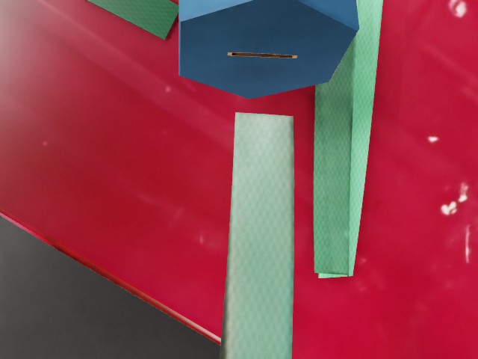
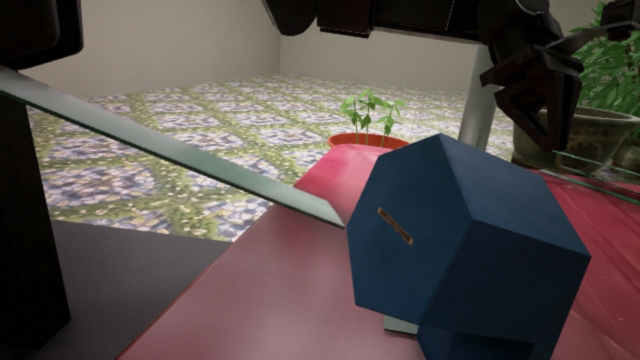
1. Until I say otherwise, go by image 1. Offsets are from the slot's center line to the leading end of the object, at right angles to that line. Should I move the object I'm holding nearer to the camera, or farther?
I should move it nearer.

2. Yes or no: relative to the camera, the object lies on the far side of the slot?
Yes

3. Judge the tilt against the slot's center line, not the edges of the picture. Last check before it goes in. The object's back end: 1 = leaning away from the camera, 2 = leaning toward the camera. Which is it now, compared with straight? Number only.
2

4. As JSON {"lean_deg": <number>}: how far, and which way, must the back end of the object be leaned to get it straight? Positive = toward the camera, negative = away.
{"lean_deg": -6}

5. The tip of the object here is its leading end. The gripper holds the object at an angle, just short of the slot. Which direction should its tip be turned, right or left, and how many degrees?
Left, 5 degrees

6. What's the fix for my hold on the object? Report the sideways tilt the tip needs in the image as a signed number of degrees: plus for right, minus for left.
-5°

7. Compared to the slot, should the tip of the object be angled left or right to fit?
Left.
